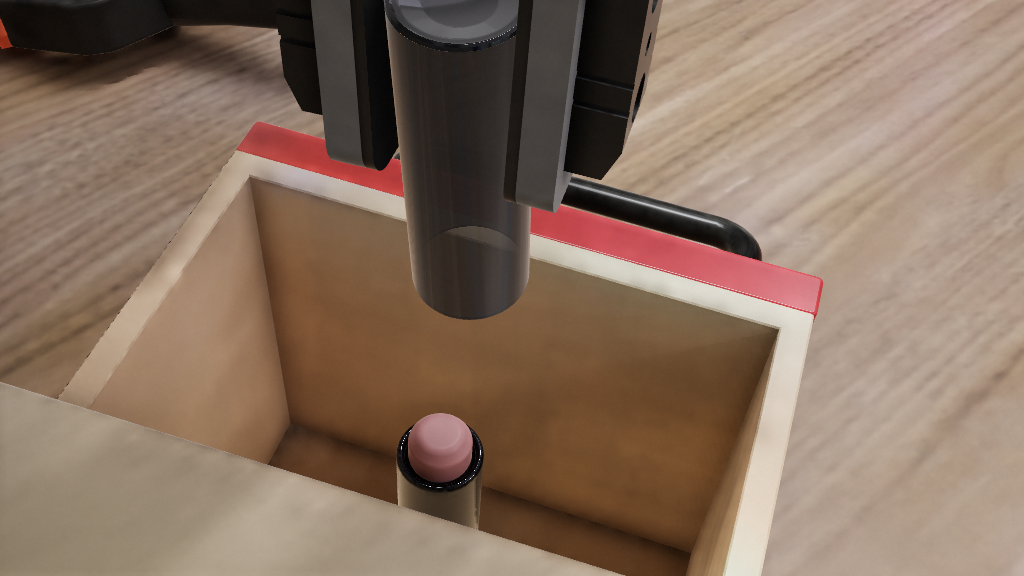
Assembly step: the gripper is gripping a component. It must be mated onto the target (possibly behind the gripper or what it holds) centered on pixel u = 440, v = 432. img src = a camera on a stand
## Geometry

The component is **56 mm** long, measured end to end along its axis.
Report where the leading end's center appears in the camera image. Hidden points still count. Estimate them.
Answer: (470, 271)
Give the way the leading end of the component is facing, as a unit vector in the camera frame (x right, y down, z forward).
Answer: [-0.01, 0.57, 0.82]
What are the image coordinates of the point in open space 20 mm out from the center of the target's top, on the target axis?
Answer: (442, 368)
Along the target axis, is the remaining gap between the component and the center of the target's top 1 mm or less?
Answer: no
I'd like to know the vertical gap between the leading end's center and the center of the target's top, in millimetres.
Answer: 35
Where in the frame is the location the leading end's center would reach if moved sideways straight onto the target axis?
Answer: (443, 313)
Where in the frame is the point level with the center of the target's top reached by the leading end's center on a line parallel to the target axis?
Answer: (464, 392)
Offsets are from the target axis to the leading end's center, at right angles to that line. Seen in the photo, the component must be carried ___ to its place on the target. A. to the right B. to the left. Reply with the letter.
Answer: B
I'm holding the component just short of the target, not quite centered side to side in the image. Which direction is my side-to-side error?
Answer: Rightward.
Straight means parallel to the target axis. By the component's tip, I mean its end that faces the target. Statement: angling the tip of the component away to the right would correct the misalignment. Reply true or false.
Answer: false
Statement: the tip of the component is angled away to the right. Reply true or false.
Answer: true
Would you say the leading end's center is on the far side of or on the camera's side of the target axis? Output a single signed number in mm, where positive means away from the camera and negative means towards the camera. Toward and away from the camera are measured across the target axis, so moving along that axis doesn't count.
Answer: 9
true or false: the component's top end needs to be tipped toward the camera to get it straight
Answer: false
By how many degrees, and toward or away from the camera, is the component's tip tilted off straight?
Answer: 4 degrees, away from the camera.
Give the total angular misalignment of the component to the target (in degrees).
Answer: 5
